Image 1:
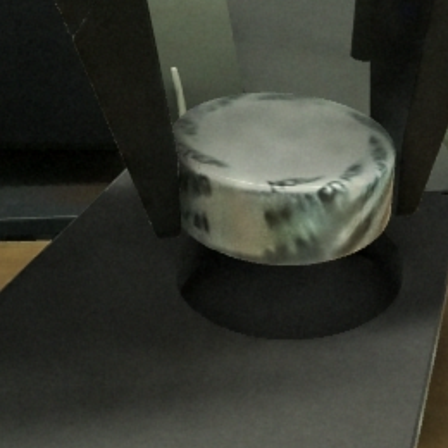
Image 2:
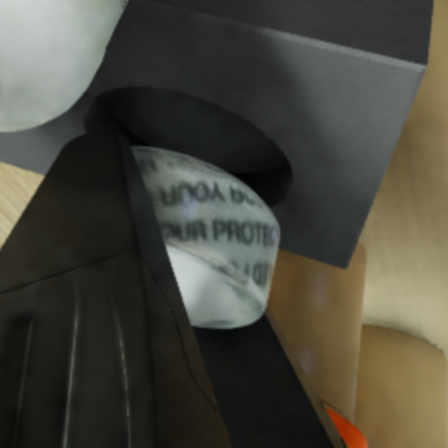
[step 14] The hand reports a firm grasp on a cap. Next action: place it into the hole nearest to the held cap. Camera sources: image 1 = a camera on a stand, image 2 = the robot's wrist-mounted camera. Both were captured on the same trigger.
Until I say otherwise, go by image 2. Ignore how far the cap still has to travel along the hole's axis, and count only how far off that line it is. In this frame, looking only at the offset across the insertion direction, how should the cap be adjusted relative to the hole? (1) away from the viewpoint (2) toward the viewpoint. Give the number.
1
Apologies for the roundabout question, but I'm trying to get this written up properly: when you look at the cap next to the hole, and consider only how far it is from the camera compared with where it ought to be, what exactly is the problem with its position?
It's too close to the camera
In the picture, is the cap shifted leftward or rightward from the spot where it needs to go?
It's shifted rightward.
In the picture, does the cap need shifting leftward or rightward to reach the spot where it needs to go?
It needs shifting leftward.
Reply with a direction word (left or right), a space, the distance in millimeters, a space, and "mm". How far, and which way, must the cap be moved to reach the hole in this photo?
left 1 mm
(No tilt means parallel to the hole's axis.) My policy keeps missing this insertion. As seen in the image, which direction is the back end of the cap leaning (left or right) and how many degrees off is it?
Right, 2.2 degrees
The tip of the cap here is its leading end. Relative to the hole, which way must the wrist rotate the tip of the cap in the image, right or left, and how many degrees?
Right, 2.2 degrees
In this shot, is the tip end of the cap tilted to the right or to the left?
It's tilted to the left.
